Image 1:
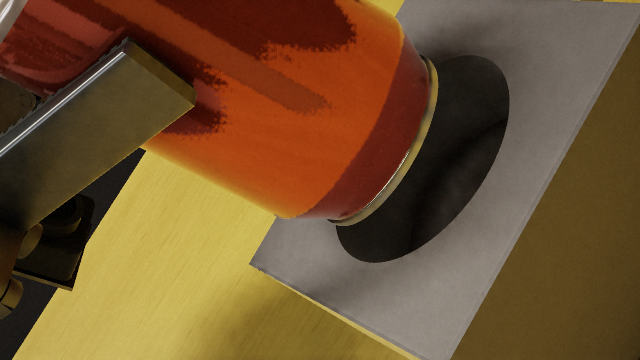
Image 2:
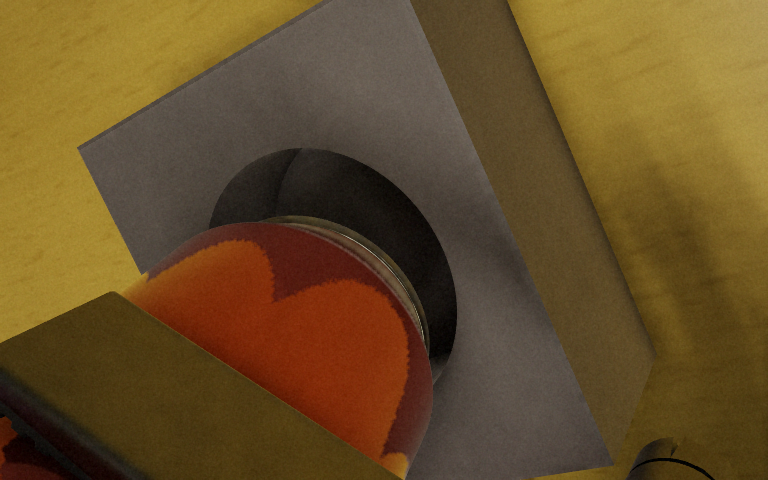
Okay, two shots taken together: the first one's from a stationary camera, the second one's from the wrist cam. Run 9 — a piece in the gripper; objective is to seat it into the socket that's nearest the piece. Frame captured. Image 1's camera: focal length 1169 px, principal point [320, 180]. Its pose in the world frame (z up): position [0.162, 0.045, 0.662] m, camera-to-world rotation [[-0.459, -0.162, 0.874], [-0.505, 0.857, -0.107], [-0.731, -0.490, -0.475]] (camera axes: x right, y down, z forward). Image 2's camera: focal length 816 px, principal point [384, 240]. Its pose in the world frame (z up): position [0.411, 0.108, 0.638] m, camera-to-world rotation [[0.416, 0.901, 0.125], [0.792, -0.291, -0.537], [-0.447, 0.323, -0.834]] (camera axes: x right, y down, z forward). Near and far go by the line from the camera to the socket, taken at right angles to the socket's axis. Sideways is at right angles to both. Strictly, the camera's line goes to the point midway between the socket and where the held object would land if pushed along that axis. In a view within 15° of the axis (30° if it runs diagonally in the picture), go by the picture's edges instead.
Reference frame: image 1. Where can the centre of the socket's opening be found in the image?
[417, 156]

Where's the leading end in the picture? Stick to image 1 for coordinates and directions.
[379, 141]

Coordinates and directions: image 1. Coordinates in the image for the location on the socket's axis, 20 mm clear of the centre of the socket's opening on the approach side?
[366, 119]

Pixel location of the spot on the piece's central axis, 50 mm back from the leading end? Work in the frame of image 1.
[229, 57]

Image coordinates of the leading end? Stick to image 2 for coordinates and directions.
[315, 324]

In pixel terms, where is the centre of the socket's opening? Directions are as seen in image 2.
[322, 289]

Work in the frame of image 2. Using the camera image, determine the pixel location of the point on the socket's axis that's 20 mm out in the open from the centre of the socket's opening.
[275, 324]

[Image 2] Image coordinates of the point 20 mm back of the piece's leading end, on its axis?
[276, 373]

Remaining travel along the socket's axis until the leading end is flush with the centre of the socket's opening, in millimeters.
10.0 mm

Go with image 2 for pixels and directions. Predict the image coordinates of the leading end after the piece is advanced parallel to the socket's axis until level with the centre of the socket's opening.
[337, 306]

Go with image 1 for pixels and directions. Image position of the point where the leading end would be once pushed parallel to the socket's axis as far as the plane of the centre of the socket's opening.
[404, 158]

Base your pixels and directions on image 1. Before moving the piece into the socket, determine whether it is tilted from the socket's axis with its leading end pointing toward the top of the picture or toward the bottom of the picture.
Up

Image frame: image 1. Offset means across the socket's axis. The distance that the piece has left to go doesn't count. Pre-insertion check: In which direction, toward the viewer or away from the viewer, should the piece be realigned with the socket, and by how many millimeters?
Toward the viewer, 4.7 mm

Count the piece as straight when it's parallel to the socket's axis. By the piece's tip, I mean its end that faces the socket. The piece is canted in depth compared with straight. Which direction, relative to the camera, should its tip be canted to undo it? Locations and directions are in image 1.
Away from the camera

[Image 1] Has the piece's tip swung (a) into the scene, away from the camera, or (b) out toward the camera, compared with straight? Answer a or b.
b

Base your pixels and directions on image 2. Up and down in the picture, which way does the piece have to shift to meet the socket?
Up

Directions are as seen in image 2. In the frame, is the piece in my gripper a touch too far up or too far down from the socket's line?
down
